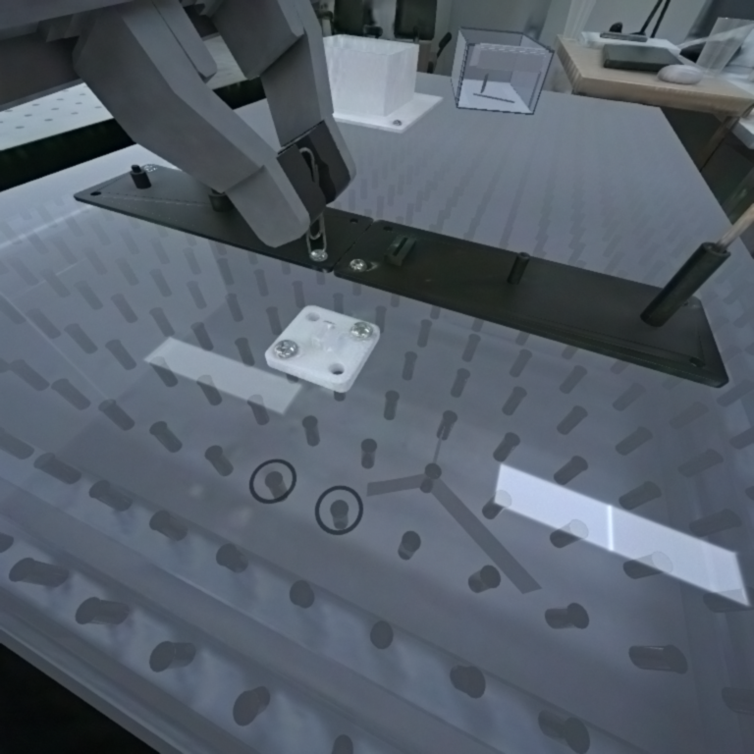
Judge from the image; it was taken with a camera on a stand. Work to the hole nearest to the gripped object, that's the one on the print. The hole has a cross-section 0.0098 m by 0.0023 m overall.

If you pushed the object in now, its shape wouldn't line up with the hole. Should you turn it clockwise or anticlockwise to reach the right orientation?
Turn it anticlockwise.
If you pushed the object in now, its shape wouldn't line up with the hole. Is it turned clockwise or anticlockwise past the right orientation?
It's turned clockwise past it.
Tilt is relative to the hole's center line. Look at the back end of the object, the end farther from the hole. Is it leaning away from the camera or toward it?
Toward it
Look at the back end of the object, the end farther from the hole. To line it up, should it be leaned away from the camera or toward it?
Away
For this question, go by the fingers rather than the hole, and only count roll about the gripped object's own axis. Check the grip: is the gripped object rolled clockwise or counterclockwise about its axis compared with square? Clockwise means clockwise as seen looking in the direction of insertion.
clockwise
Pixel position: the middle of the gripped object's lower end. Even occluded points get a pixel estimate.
(319, 257)
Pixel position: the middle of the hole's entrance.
(324, 330)
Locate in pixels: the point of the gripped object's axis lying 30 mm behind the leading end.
(306, 166)
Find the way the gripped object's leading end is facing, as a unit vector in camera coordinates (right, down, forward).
[-0.03, 0.56, 0.83]
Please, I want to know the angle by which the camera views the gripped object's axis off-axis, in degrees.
54 deg
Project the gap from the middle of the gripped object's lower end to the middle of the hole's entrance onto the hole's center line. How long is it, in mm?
34.8 mm
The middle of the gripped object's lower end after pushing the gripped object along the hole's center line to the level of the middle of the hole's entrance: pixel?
(325, 330)
